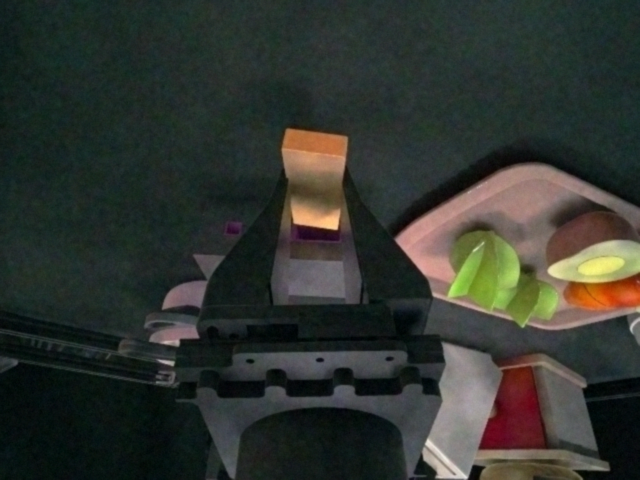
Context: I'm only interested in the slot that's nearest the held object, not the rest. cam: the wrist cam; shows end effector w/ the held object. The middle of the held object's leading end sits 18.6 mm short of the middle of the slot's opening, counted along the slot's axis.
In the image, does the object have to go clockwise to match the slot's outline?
No.

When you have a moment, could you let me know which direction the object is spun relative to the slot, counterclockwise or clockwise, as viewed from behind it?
Clockwise

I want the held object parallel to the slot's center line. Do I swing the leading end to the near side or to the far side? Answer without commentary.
near side

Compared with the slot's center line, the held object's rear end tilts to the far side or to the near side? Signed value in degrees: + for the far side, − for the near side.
-11

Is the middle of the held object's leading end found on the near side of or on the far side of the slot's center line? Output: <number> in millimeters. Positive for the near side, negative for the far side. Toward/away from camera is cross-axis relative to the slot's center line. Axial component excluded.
3.0

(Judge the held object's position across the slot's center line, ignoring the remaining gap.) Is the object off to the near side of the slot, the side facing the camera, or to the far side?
near

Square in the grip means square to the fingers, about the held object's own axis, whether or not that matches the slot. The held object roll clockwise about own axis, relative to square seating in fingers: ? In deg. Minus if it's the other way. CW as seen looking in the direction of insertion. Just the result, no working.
10

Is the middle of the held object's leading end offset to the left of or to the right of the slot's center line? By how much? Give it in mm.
left, 0.3 mm
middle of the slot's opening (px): (318, 232)
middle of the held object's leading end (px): (316, 219)
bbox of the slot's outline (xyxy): [295, 223, 340, 241]
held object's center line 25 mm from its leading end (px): (316, 199)
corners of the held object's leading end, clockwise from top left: (296, 208), (340, 214), (337, 230), (293, 223)
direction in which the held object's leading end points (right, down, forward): [0.00, 0.34, 0.94]
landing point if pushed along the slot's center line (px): (317, 236)
